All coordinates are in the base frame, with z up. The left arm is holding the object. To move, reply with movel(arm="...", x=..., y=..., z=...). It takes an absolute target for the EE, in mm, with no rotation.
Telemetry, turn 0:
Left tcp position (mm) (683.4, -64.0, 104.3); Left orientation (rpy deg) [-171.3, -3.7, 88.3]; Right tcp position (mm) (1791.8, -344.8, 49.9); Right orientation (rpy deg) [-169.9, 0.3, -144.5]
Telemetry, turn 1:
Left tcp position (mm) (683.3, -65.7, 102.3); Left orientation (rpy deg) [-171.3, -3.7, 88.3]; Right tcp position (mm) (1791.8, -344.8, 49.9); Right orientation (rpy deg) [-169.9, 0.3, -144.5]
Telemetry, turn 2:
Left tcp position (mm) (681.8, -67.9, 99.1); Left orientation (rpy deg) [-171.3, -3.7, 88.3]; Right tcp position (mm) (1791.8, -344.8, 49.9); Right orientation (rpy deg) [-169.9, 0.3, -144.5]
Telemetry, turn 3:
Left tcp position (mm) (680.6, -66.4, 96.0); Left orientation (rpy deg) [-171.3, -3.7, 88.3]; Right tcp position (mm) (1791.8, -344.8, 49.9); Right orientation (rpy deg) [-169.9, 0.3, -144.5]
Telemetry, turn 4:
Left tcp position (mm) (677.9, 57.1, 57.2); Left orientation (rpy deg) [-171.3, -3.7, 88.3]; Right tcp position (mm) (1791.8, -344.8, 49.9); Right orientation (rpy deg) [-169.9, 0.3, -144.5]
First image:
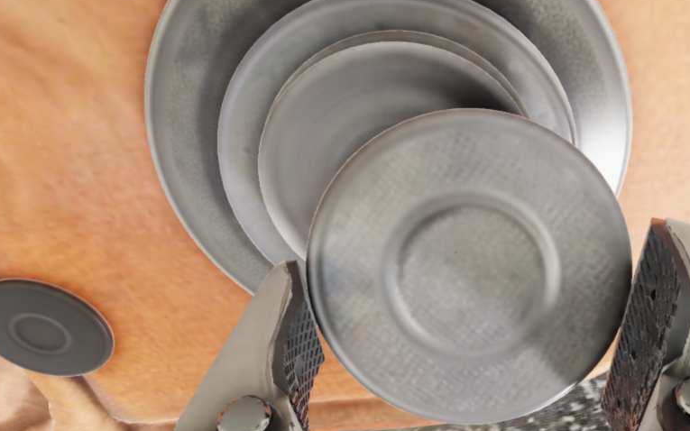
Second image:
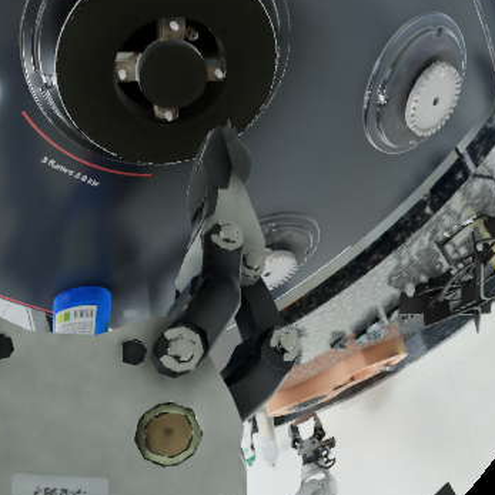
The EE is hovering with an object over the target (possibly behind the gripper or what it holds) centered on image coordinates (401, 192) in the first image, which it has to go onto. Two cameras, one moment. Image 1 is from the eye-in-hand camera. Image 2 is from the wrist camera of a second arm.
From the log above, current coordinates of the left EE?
(677.9, 57.1, 57.2)
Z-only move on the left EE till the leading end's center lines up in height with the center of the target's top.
movel(arm="left", x=677.9, y=57.1, z=26.5)
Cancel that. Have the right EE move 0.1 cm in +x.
movel(arm="right", x=1792.8, y=-344.8, z=49.9)
